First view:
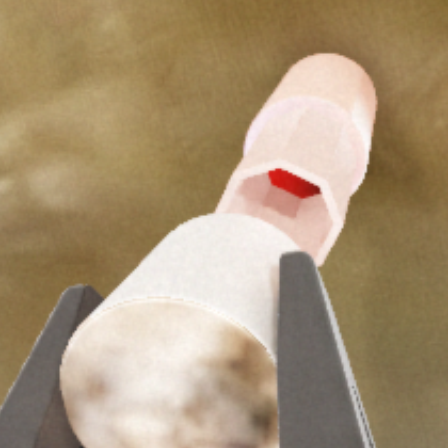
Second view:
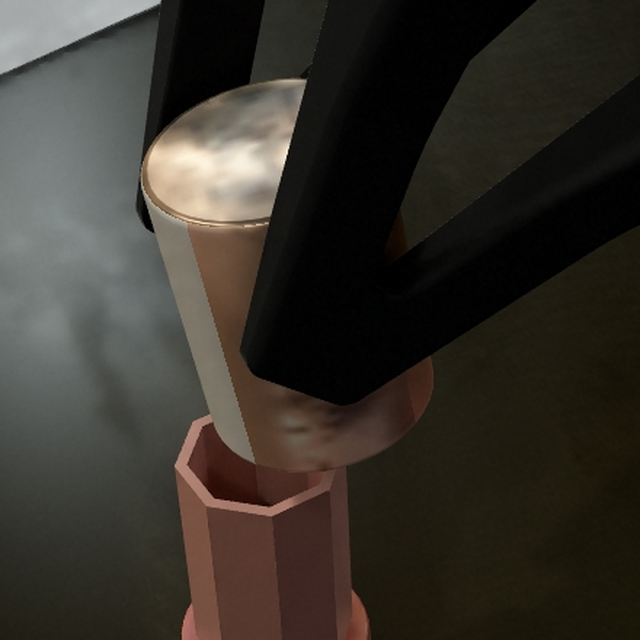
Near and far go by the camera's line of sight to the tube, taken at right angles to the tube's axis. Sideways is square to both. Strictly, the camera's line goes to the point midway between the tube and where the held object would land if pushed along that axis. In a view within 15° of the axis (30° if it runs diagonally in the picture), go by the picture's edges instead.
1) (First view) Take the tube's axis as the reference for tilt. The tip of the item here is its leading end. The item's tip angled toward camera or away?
away
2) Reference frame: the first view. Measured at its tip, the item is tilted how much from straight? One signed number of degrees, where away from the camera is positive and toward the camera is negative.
+8°
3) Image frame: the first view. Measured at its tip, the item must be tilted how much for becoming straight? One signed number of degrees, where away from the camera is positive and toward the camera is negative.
-8°
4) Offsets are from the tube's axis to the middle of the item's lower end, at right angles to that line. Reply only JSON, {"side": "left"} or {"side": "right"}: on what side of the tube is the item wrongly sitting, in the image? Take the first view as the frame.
{"side": "left"}
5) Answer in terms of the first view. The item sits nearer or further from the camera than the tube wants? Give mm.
Further, 8.7 mm.
